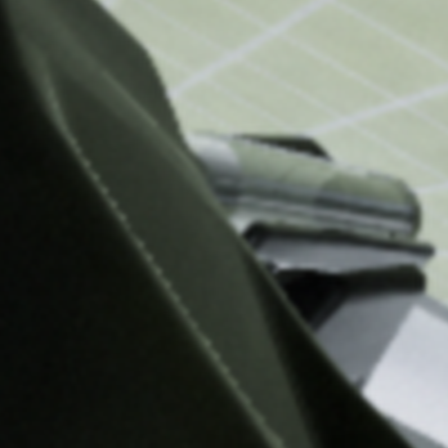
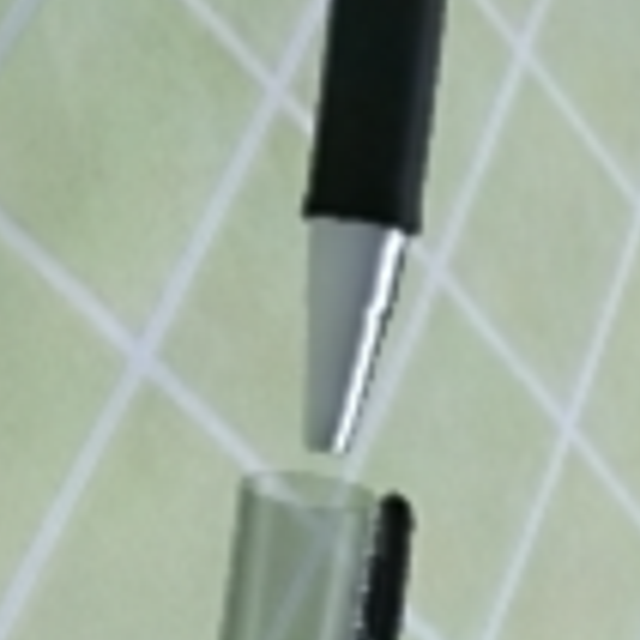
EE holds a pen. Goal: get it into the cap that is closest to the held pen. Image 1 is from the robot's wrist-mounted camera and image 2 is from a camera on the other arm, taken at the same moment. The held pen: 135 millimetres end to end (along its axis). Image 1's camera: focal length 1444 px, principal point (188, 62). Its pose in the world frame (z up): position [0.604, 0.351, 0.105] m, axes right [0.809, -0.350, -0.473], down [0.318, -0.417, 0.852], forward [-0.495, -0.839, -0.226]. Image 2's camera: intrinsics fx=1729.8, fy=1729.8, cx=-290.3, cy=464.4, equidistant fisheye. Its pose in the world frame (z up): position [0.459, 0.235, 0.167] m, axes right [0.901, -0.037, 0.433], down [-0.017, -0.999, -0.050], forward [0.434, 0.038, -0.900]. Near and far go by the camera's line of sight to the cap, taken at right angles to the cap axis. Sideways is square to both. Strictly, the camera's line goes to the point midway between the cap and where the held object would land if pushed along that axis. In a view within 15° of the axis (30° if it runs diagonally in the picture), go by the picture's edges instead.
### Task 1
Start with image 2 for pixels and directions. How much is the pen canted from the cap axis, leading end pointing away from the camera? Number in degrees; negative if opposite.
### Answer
-11
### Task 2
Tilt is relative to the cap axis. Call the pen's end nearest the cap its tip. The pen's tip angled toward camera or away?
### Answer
toward
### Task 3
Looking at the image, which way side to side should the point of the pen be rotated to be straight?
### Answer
Right
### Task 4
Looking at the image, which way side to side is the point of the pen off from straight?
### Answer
Left
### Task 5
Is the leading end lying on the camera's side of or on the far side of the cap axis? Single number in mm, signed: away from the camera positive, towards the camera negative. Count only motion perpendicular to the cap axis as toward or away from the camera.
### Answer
+1
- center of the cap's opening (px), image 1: (198, 183)
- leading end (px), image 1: (200, 182)
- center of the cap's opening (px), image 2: (308, 489)
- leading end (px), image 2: (325, 452)
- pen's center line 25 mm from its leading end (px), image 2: (378, 89)
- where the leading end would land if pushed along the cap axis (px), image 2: (320, 486)
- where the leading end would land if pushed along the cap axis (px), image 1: (214, 185)
